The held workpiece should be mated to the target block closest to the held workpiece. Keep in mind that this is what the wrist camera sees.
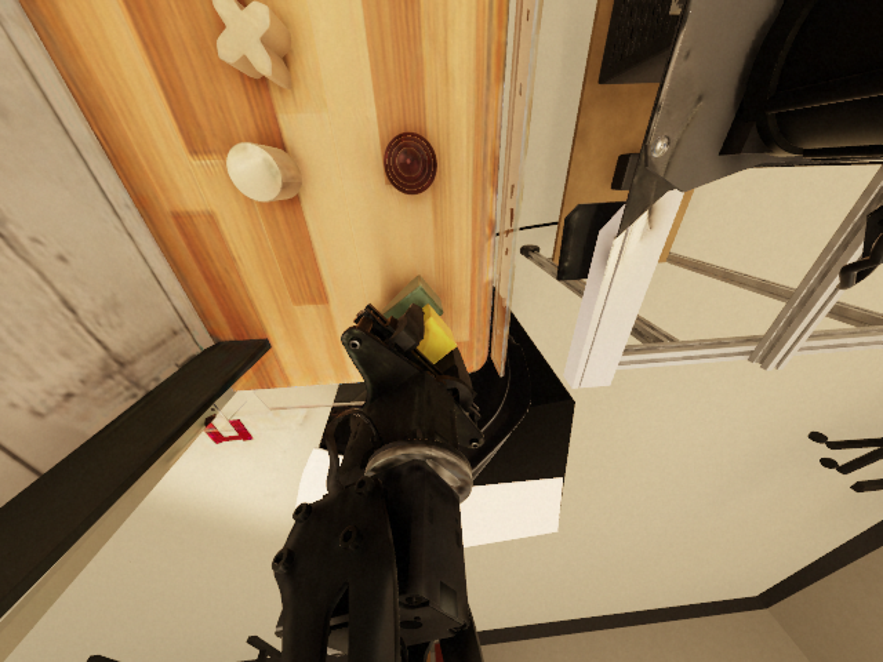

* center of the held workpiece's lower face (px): (425, 328)
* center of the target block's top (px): (401, 323)
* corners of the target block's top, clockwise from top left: (359, 333), (419, 285), (444, 313), (385, 356)
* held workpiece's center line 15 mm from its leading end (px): (427, 336)
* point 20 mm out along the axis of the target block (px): (400, 337)
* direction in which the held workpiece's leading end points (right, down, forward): [-0.15, -0.39, 0.91]
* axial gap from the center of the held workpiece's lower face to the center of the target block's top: 3.6 mm
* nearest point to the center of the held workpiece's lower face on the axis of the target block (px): (401, 325)

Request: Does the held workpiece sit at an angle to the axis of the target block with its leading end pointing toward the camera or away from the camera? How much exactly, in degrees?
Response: away, 7 degrees

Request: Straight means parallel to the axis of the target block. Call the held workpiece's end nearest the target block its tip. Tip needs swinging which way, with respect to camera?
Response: Toward the camera.

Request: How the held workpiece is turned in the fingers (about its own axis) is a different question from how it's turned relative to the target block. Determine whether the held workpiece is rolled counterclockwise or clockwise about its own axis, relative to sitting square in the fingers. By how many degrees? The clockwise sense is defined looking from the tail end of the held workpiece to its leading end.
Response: clockwise, 2 degrees

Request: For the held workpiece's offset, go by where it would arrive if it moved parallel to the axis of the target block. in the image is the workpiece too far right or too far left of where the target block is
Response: too far right

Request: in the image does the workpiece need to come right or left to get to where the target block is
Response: left

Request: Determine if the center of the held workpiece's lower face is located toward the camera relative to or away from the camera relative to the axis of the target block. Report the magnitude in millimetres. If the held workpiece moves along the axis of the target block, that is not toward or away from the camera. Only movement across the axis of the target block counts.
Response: away, 1.5 mm

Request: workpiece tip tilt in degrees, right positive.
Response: -4

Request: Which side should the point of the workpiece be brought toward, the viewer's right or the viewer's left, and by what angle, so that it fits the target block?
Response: The viewer's right, 4°
